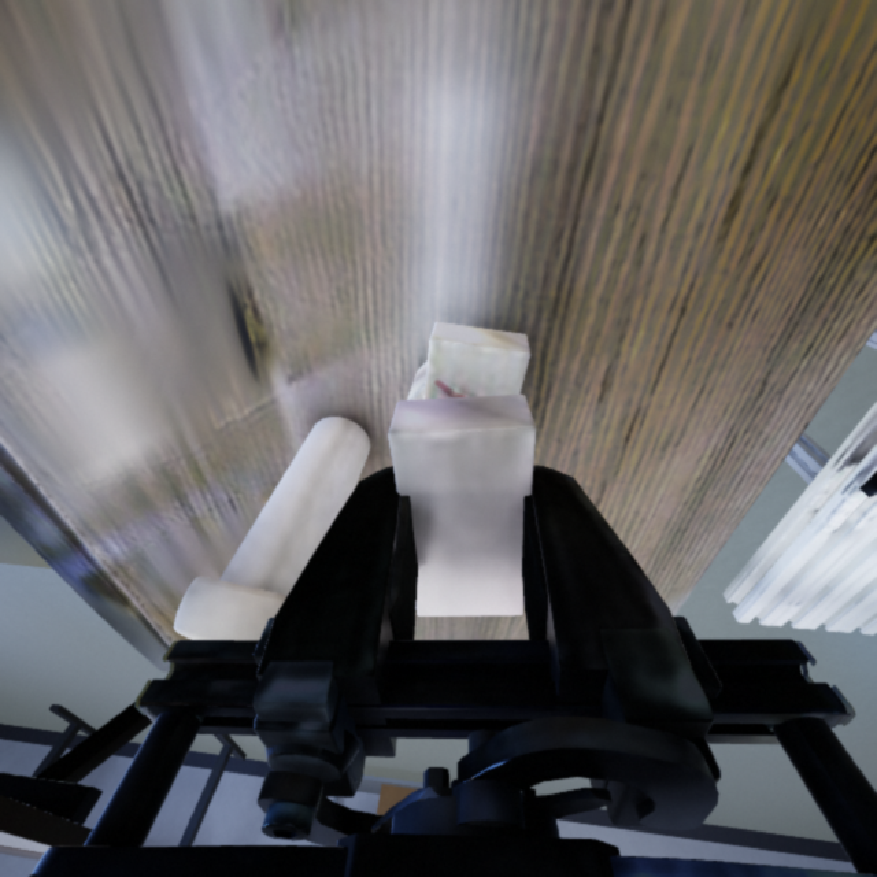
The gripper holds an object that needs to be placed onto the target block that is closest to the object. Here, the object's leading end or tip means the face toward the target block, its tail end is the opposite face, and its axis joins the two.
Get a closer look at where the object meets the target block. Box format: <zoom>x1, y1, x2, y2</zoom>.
<zoom>260, 200, 640, 580</zoom>
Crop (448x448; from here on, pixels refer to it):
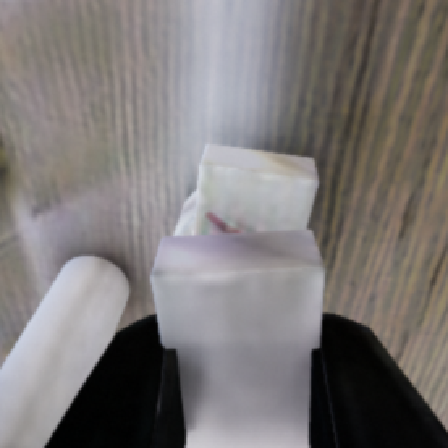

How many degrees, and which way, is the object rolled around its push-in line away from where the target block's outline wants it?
10.9° counterclockwise.

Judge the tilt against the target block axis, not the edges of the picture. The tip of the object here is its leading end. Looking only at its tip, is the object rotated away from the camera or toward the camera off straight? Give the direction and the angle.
Away from the camera, 5.0°

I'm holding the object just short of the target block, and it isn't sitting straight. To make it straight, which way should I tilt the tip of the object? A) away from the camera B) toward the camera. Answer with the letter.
B

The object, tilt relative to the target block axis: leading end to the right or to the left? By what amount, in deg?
left, 3.8 deg

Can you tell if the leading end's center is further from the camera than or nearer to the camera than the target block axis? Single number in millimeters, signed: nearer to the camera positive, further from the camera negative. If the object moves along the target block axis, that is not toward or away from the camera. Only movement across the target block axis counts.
-0.6
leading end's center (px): (241, 350)
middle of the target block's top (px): (242, 273)
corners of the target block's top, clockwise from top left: (200, 163), (322, 181), (273, 355), (181, 341)
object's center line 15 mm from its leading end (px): (243, 399)
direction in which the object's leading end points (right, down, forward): [0.04, -0.52, 0.85]
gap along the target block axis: 29.0 mm
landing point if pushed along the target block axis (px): (246, 275)
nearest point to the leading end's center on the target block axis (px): (235, 347)
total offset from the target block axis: 1.5 mm
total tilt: 6.2 deg
